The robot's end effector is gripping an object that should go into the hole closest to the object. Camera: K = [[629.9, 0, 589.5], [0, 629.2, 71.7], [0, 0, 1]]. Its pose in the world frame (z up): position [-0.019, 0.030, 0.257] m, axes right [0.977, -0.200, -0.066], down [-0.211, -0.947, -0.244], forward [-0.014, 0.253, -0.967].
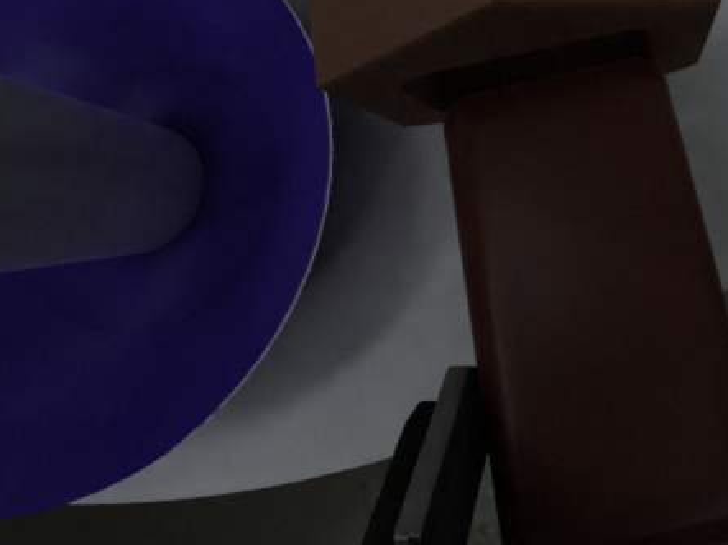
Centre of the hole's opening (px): (536, 75)
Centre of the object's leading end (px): (555, 88)
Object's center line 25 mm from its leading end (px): (575, 184)
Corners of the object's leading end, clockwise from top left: (448, 95), (646, 49), (647, 83), (479, 121)
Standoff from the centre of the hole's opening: 3.0 mm
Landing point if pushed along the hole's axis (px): (553, 77)

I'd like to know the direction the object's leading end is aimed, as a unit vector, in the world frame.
[-0.01, 1.00, -0.06]

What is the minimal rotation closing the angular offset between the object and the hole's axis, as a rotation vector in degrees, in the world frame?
[3, 0, 0]

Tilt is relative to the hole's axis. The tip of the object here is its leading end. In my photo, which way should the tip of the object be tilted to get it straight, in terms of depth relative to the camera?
Toward the camera

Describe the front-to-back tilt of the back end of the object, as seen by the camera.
Leaning toward the camera

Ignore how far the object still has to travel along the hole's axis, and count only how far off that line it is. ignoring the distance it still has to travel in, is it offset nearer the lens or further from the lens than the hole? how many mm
further from the lens, 5.9 mm

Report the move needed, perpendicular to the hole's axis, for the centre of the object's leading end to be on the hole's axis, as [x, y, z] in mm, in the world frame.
[-3.6, 0.0, 6.2]

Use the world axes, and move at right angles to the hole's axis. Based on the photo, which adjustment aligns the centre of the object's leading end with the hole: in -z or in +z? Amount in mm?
6.2 mm +z
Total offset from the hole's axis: 7.2 mm
